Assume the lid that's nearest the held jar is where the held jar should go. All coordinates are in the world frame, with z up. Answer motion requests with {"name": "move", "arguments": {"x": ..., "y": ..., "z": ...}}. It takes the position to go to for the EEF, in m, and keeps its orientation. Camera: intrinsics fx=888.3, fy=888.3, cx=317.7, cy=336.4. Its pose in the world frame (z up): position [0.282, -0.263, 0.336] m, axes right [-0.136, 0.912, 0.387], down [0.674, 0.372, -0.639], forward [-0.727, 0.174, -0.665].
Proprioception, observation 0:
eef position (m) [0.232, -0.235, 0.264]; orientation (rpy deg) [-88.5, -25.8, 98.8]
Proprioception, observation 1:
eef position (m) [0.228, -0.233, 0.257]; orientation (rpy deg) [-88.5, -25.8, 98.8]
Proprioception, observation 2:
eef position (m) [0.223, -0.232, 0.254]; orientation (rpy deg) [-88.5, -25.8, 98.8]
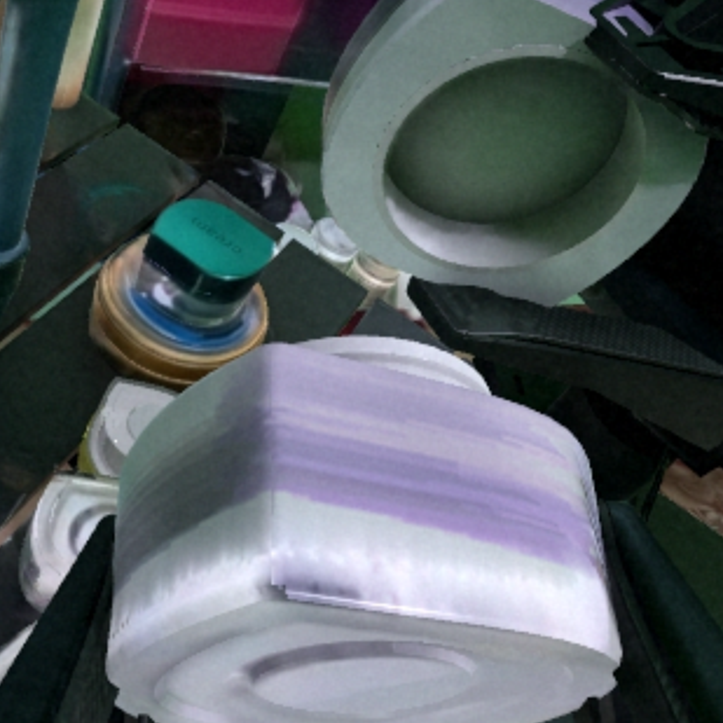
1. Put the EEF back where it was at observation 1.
{"name": "move", "arguments": {"x": 0.228, "y": -0.233, "z": 0.257}}
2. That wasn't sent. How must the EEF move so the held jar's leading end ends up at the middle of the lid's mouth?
{"name": "move", "arguments": {"x": 0.184, "y": -0.219, "z": 0.274}}
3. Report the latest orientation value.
[-88.5, -25.8, 98.8]
